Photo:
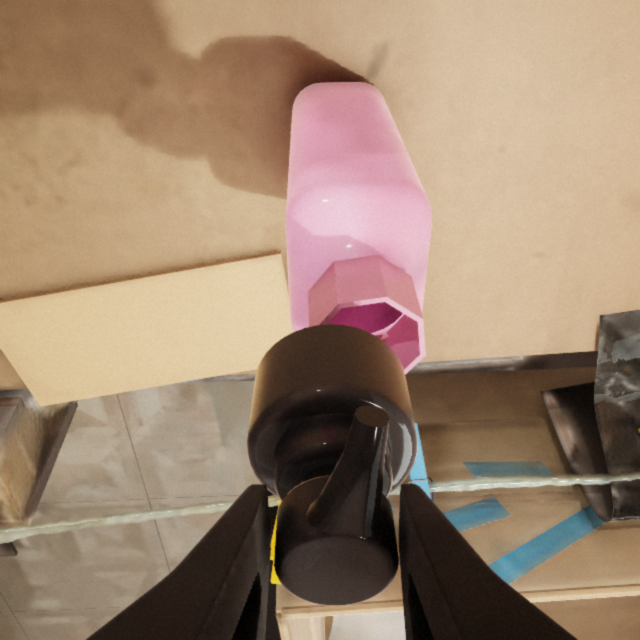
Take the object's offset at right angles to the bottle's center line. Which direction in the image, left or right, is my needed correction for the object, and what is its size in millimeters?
Right, 10.1 mm
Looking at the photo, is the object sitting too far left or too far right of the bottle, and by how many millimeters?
Too far left, 10.1 mm
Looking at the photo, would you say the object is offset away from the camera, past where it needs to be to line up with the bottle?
Yes
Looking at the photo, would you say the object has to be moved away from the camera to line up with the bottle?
No
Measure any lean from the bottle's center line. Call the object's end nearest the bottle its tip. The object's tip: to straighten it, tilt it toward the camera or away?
Toward, by 4.0°.
